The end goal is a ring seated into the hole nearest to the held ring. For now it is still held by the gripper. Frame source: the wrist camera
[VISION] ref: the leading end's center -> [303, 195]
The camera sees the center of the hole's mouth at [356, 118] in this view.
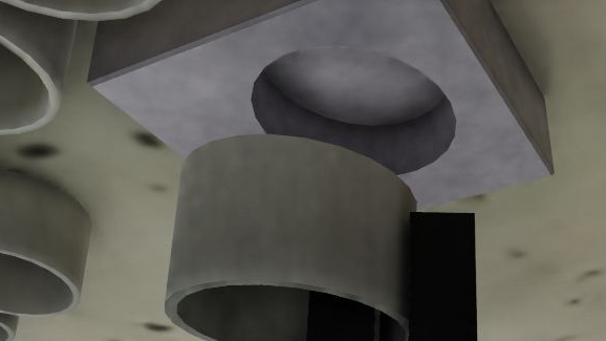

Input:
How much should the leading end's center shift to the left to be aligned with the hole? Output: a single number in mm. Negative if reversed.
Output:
-7

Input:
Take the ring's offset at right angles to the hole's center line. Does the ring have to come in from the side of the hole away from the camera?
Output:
No

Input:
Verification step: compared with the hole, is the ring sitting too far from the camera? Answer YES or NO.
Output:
NO

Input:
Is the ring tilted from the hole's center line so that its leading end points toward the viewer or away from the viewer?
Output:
toward

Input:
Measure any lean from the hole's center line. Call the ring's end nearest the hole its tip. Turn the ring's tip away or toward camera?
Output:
away
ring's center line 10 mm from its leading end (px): [299, 267]
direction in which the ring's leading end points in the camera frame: [0.01, -0.91, 0.40]
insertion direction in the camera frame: [-0.02, -0.88, 0.48]
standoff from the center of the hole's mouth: 21 mm
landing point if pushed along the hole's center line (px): [307, 67]
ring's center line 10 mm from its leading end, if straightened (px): [301, 264]
